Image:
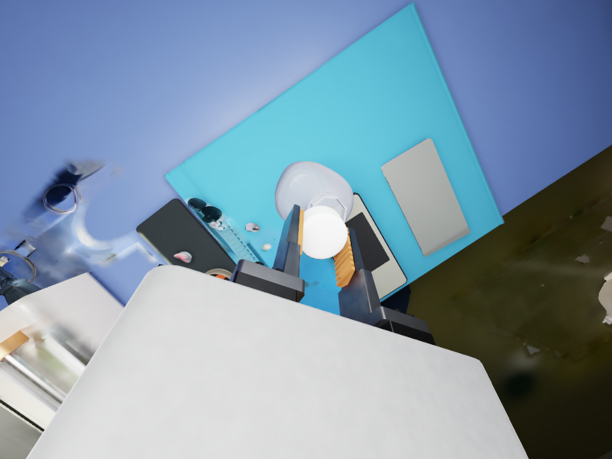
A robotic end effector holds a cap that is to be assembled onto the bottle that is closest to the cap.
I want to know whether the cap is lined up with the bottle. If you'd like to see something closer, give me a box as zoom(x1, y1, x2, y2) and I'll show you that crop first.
zoom(270, 170, 380, 280)
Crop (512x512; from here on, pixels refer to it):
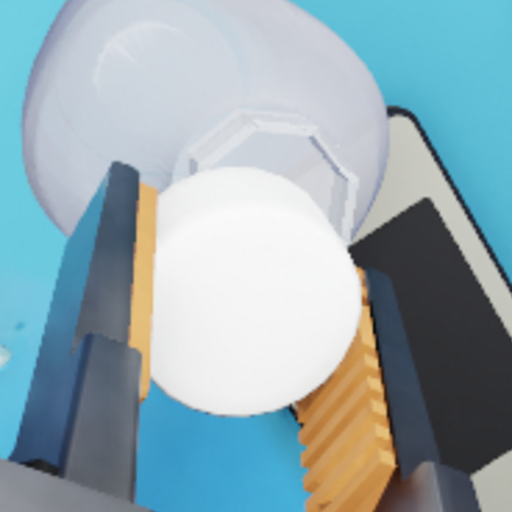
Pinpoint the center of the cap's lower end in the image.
(227, 267)
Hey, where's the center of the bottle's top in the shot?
(275, 205)
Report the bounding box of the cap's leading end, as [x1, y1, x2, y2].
[119, 164, 334, 363]
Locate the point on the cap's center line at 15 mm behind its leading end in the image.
(246, 315)
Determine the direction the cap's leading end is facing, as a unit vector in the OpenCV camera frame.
[-0.11, -0.41, 0.90]
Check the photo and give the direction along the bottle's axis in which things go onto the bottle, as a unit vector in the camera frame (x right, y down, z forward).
[-0.13, -0.25, 0.96]
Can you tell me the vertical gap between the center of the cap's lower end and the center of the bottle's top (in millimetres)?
3.9 mm
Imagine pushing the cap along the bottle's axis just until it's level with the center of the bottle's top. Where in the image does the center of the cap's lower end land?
(223, 260)
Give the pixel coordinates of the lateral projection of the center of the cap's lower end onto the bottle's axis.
(281, 210)
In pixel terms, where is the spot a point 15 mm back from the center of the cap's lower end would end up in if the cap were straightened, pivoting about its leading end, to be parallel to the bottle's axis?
(248, 296)
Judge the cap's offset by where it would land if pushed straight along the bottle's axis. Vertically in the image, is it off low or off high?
Low
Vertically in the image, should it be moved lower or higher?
Higher
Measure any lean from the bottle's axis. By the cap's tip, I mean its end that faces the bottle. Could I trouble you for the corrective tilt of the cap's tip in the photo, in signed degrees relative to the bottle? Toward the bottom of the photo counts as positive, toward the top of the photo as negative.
+10°
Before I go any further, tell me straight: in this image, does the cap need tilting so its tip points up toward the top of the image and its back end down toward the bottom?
No
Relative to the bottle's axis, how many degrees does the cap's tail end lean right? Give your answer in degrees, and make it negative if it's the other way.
-1
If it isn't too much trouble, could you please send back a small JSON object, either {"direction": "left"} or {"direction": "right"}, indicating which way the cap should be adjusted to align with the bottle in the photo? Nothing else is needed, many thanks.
{"direction": "right"}
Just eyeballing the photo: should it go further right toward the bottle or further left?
It should go further right.
